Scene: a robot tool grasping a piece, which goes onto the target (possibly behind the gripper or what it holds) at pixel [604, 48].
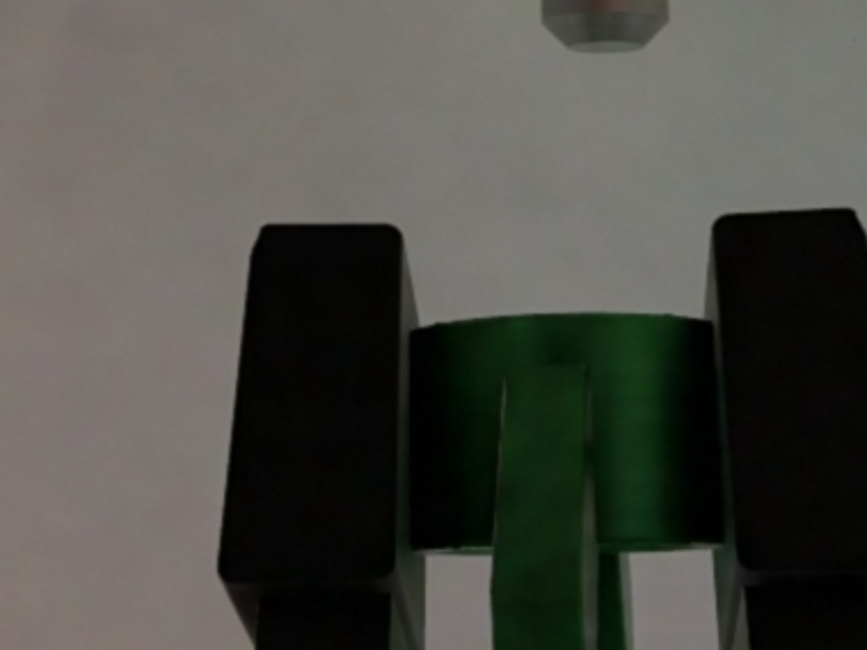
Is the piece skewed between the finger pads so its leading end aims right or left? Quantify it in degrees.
0.0 deg
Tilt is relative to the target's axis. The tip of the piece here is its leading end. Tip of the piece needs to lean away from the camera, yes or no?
No
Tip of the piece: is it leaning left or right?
Left.
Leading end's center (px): (563, 332)
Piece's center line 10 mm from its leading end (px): (570, 529)
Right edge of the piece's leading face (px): (735, 328)
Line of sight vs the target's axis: 79.4 deg
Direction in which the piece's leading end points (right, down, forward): [-0.02, -0.95, 0.30]
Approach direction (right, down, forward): [0.02, -0.98, 0.21]
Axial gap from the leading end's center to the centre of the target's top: 15.3 mm
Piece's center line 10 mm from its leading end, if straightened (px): (561, 529)
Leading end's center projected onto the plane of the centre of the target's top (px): (566, 45)
